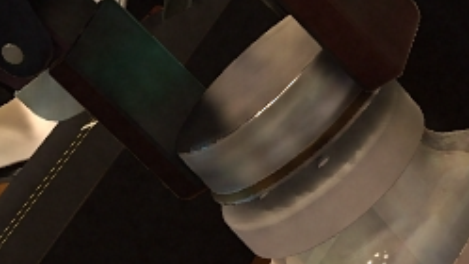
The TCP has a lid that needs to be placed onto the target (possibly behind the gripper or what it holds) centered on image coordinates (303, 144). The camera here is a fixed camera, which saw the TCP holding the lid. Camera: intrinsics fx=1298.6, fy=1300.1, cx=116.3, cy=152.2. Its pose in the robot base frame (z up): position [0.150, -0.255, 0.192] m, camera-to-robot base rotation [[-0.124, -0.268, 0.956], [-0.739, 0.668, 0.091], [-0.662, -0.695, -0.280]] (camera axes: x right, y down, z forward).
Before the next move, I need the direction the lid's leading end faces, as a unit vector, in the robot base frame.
[-0.07, -0.02, -1.00]

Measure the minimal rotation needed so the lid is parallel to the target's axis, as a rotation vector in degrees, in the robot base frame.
[1, -4, 0]

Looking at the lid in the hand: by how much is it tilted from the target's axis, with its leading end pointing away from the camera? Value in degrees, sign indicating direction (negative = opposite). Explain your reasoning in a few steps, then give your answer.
If it were straight, the lid would be seen about 69° from end-on
It's seen about 73° from end-on
Its tail end leans 73 - 69 = 4° away from the camera, so its leading end points toward the camera
Final answer: -4

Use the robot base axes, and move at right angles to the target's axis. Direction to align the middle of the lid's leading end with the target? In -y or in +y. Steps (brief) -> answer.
Move right ≈ -2.8 mm, along [-0.03, -1.00, 0.00]
Move away from the camera ≈ -3.1 mm, along [1.00, -0.03, 0.00]
y: -2.8 × -1.0 + -3.1 × -0.03 = 2.9 mm
Final answer: +y

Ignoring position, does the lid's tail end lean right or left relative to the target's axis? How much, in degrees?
left, 1°

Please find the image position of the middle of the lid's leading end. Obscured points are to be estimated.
[303, 120]

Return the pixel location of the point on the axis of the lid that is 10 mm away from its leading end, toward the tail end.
[267, 82]

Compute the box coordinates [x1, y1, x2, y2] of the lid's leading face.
[214, 37, 397, 206]

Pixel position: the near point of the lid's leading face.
[328, 148]

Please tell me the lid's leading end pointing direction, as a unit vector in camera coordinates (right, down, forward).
[0.69, 0.70, 0.21]

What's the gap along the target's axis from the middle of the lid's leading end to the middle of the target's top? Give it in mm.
2.4 mm

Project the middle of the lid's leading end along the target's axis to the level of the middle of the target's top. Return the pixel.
[311, 129]
